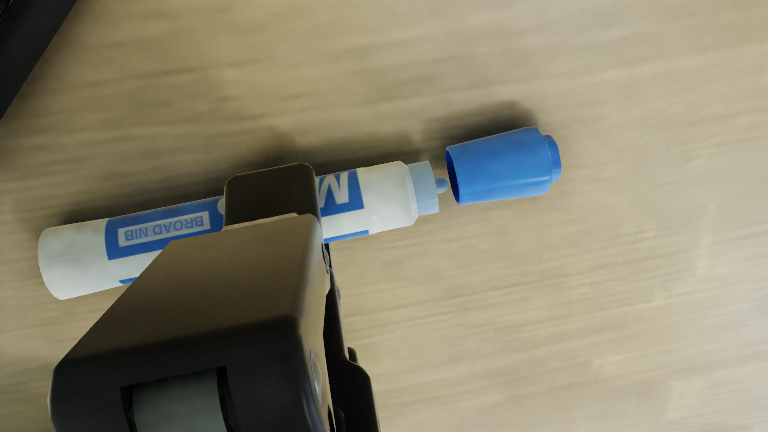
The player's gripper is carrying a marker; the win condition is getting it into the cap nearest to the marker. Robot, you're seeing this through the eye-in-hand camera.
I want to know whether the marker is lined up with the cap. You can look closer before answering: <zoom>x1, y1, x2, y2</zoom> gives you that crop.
<zoom>300, 80, 520, 300</zoom>
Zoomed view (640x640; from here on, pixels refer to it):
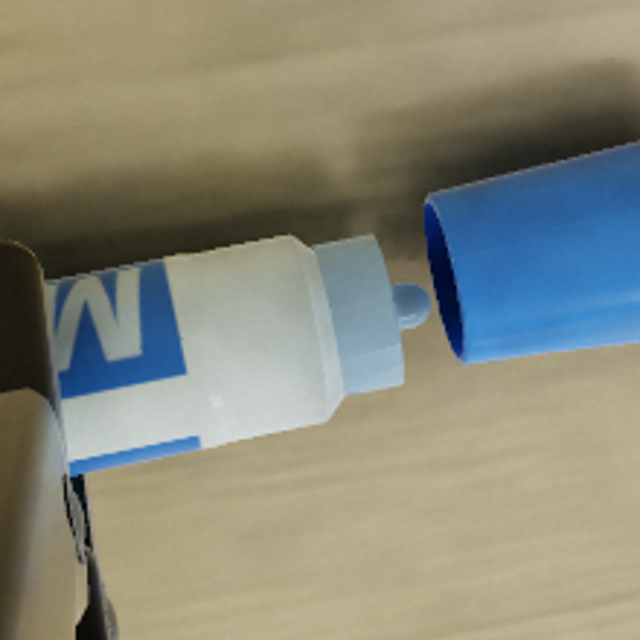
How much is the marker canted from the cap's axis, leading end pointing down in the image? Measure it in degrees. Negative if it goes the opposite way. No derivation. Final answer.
0
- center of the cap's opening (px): (444,280)
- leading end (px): (430,300)
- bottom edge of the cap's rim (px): (460,358)
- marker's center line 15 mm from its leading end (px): (266,333)
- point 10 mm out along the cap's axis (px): (334,302)
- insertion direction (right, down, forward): [0.98, -0.20, 0.04]
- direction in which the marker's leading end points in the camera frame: [0.98, -0.20, 0.04]
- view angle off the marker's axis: 82 deg
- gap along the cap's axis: 1.5 mm
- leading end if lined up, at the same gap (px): (427,283)
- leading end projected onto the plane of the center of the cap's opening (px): (447,296)
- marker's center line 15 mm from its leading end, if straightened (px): (266,334)
